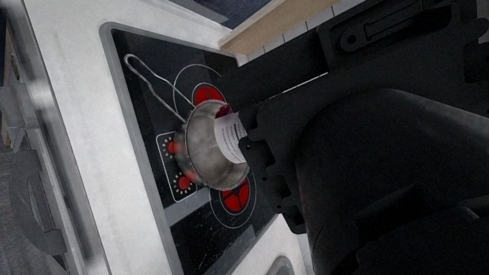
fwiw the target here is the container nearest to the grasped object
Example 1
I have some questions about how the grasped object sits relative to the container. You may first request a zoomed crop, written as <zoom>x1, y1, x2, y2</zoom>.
<zoom>120, 70, 320, 270</zoom>
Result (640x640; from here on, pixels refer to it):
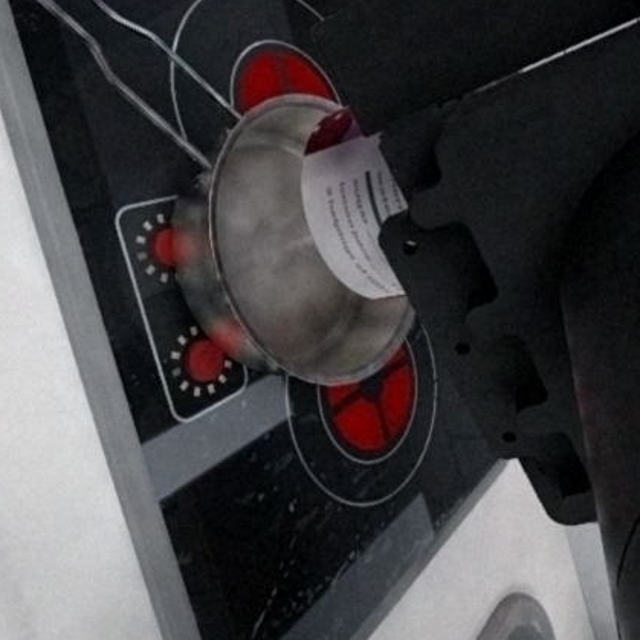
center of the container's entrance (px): (334, 234)
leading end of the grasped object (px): (371, 202)
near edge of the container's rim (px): (222, 266)
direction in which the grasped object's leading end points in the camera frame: [-0.79, 0.19, 0.58]
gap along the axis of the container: 15 mm
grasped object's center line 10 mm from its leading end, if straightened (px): (394, 196)
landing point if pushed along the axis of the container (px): (337, 212)
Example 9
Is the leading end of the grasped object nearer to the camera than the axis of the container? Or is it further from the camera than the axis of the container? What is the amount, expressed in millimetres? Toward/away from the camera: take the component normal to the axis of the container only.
4 mm further
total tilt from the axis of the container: 1 deg
